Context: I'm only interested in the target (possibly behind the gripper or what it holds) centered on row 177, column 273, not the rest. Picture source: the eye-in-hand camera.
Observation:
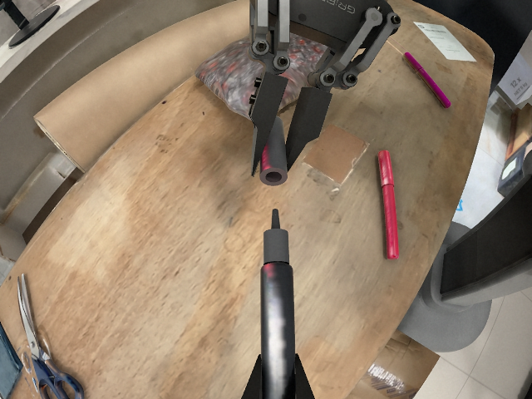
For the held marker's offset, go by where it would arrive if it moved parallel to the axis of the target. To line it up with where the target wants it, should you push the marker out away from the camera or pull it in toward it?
Push out

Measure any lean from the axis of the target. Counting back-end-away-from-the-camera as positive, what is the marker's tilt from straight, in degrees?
8 degrees

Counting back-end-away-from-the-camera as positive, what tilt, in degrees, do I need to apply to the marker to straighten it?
-8 degrees

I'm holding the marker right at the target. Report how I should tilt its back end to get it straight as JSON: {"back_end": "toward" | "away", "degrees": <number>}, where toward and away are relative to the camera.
{"back_end": "toward", "degrees": 8}
